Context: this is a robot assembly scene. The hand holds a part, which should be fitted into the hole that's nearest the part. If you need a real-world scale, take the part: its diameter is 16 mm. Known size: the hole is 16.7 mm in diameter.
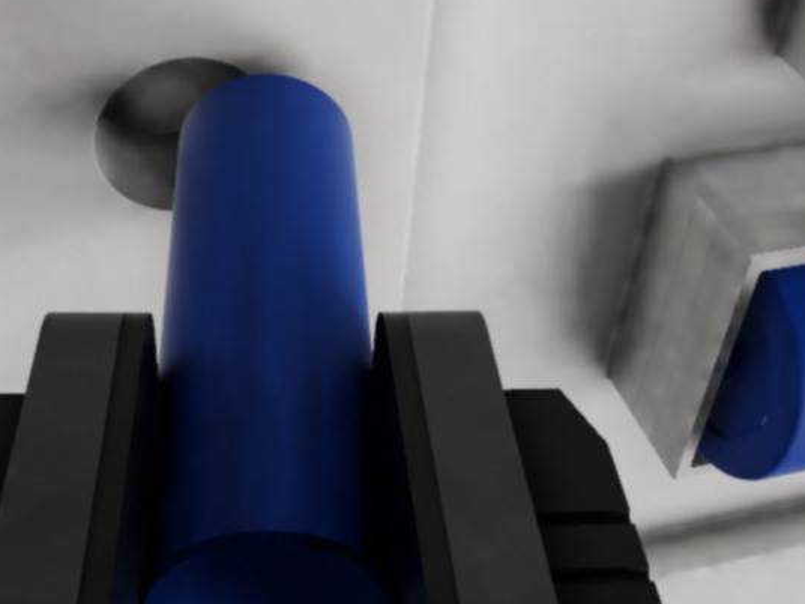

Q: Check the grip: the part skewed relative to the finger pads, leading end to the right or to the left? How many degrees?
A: 0°

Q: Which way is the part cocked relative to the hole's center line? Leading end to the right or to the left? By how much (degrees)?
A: 13° right

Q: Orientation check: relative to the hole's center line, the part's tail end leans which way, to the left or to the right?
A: left

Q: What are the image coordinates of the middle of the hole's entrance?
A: (185, 138)

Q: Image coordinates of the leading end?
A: (266, 144)

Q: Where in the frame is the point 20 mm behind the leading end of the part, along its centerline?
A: (266, 292)

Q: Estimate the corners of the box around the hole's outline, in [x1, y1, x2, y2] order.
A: [94, 59, 272, 211]

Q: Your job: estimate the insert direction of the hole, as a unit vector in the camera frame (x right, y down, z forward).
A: [-0.26, -0.63, 0.73]

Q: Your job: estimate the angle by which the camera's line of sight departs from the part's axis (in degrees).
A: 36

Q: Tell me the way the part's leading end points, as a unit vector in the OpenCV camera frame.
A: [-0.03, -0.67, 0.74]

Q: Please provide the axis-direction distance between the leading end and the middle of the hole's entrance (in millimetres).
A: 3.0

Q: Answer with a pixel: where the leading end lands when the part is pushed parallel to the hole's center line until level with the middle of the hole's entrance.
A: (259, 127)

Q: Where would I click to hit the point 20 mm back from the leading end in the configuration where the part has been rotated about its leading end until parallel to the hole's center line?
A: (323, 282)

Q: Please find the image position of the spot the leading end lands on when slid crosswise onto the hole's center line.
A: (191, 156)
